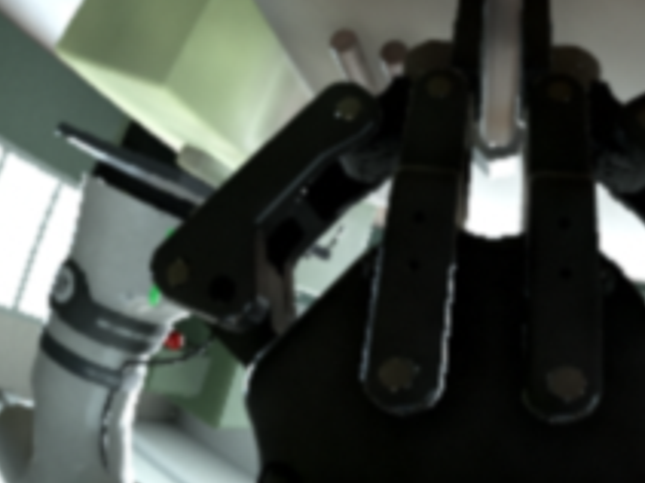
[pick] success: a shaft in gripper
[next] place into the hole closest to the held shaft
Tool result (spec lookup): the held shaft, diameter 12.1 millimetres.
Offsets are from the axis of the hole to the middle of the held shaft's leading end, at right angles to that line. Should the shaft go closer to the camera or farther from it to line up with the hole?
Farther

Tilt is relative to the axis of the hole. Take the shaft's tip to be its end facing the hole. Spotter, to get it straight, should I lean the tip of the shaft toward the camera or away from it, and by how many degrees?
Away from the camera, 10°

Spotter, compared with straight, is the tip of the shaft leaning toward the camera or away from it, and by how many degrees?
Toward the camera, 10°

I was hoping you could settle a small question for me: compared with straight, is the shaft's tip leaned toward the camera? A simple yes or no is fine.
Yes
